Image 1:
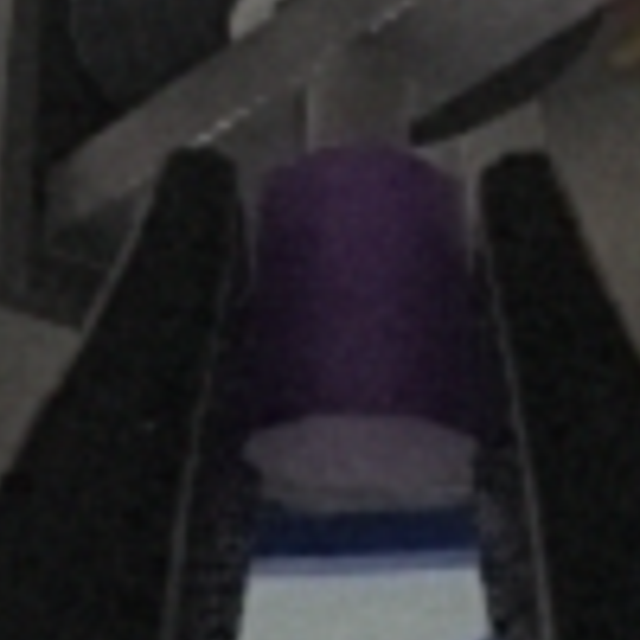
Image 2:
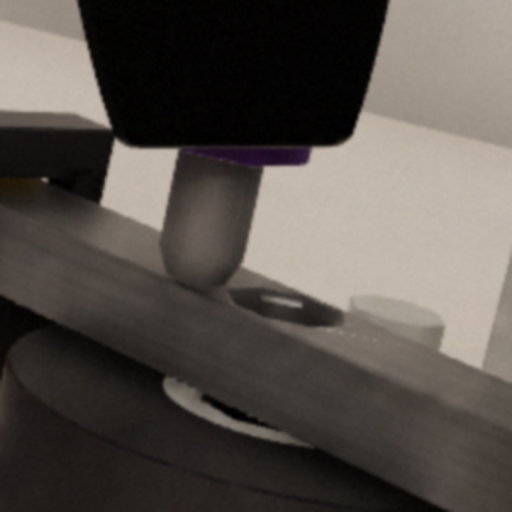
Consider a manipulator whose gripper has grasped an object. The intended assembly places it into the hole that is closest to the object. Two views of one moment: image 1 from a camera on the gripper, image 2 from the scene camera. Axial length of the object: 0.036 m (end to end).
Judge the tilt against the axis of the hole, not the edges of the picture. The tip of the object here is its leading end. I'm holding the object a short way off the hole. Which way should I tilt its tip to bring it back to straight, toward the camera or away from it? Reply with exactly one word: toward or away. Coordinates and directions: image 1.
toward
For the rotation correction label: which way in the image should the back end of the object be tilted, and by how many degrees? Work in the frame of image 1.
Right, 5°
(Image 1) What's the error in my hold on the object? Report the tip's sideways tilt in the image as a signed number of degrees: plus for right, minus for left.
5°
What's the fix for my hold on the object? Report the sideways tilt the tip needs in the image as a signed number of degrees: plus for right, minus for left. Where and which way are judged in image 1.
-5°
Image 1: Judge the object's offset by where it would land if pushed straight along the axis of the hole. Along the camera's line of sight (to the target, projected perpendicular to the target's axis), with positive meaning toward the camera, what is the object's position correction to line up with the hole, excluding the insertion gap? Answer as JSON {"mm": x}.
{"mm": -8.9}
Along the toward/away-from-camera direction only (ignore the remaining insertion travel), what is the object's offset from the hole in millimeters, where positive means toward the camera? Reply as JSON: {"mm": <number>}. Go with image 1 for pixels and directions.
{"mm": 8.9}
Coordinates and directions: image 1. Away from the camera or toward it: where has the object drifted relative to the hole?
Toward it
